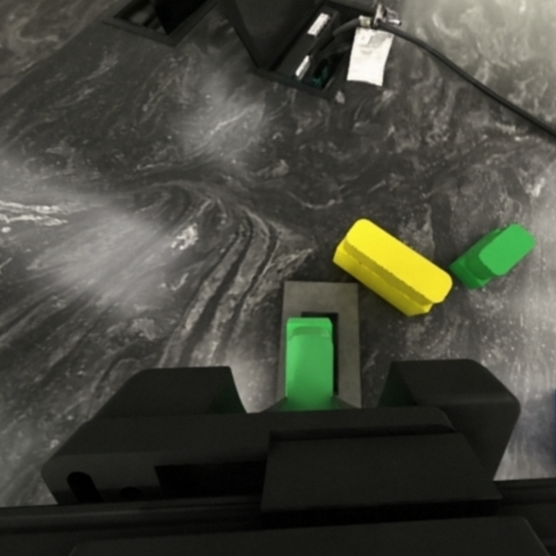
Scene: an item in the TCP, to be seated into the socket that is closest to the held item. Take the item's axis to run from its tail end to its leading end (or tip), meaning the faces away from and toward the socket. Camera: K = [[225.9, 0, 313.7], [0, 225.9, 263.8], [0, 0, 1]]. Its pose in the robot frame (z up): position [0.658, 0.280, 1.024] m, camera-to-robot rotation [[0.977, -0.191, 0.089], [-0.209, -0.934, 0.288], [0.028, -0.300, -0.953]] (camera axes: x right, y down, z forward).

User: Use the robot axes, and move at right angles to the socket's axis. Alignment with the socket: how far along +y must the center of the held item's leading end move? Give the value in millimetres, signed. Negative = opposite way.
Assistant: 2.4
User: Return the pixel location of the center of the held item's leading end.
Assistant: [308, 359]
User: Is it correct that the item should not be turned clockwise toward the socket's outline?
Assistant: No
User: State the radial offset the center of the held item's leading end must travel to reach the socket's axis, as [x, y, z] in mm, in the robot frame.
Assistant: [9.6, 2.4, 0.0]
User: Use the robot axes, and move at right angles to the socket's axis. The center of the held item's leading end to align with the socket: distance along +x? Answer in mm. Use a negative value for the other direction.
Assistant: 9.6
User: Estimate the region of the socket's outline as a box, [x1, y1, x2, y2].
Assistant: [296, 311, 339, 395]
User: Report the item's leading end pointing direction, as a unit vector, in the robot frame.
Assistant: [0.04, 0.27, -0.96]
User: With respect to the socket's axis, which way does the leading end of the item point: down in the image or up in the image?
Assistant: Up
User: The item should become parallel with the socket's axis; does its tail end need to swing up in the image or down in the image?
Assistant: Up
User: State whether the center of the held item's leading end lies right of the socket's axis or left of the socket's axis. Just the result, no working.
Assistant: Left
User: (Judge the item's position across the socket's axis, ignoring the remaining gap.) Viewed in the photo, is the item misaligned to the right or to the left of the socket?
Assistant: Left
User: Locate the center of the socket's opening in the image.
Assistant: [318, 351]
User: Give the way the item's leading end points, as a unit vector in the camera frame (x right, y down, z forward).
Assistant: [-0.05, 0.03, 1.00]
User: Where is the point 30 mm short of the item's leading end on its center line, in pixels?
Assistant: [309, 377]
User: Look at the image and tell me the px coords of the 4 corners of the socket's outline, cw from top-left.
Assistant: [300, 311], [338, 312], [339, 395], [296, 394]
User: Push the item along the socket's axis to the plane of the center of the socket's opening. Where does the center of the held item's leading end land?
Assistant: [308, 357]
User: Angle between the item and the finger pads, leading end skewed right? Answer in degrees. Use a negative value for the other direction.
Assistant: -1
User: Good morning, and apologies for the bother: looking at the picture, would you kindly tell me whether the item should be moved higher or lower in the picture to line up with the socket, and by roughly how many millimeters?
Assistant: Higher, by 4.4 mm
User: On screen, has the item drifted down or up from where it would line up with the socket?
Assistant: Down
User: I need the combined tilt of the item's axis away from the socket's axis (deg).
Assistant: 16°
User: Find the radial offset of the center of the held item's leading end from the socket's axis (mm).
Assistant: 9.9 mm
